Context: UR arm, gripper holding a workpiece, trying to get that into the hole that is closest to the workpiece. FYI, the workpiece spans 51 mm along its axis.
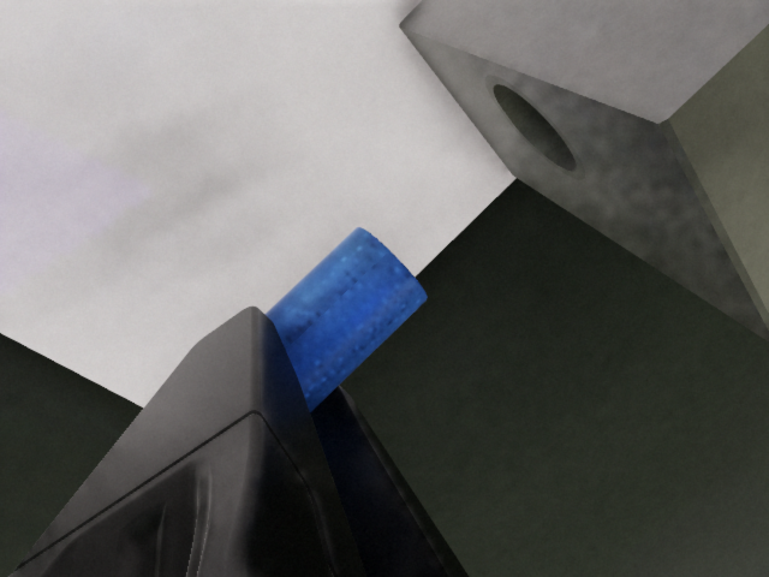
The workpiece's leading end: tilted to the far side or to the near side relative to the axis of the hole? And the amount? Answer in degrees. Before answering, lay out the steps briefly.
If it were straight, the workpiece would be seen about 94° from end-on
It's seen about 83° from end-on
Its back end leans 94 - 83 = 11° to the near side, so its leading end points to the far side
Answer: 11 degrees to the far side
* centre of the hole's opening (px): (534, 128)
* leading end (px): (395, 260)
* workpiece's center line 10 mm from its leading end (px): (345, 307)
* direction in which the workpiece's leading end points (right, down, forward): [0.72, -0.69, 0.09]
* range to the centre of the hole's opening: 9.5 cm
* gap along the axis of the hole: 27.1 mm
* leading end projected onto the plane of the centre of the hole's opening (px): (532, 127)
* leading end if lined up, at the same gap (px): (396, 261)
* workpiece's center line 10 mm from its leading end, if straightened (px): (346, 307)
